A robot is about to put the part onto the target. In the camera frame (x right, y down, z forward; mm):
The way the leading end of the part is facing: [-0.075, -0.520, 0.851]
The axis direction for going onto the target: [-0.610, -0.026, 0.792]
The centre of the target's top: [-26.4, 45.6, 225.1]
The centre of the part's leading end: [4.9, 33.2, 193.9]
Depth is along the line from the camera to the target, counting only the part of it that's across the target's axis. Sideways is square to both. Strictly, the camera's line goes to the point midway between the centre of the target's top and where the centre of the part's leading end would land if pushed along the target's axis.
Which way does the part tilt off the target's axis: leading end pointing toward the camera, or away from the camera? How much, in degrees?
Away, 19°
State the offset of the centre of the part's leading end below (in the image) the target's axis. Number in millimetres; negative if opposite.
-14.7
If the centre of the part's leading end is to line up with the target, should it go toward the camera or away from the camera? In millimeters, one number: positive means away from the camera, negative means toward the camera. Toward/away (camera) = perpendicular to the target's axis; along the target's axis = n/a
-0.8
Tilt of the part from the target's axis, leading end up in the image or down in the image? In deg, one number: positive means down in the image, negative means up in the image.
-39
